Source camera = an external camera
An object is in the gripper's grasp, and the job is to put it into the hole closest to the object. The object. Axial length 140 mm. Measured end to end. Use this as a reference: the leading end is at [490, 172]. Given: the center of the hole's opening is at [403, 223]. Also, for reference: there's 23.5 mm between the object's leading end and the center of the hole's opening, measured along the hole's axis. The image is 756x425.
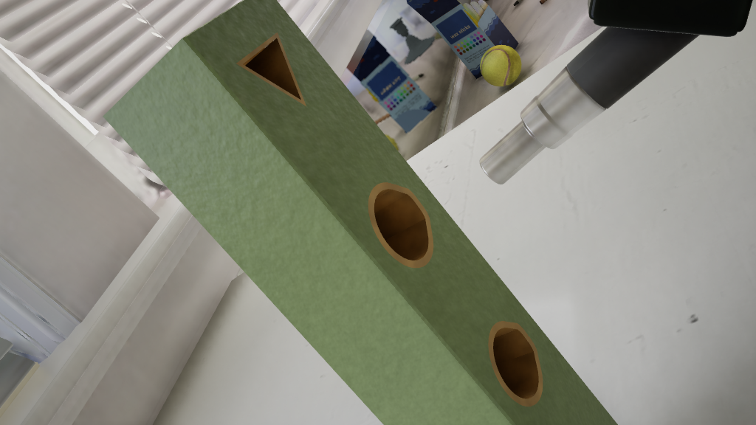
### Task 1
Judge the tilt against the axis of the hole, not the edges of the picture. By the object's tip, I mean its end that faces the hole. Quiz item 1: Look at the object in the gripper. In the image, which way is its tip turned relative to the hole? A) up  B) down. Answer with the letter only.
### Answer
B
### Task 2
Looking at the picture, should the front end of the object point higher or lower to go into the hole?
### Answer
higher
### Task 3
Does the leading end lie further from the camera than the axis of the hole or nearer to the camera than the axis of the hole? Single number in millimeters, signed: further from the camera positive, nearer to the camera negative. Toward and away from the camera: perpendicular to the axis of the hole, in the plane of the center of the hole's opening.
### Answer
-2
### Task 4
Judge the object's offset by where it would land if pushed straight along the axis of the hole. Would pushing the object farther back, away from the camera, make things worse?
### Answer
No
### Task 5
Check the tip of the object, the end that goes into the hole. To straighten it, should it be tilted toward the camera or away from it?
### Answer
Away from it
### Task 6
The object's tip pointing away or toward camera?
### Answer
toward
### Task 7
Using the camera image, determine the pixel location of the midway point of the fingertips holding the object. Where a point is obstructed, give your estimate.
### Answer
[659, 8]
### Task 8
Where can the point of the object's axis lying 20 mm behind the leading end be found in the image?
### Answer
[577, 96]
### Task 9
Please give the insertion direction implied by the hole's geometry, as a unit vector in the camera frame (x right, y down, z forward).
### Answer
[-0.70, 0.40, 0.59]
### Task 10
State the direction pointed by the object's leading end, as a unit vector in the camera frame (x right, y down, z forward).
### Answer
[-0.65, 0.61, 0.46]
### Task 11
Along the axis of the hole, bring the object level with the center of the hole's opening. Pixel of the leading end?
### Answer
[396, 223]
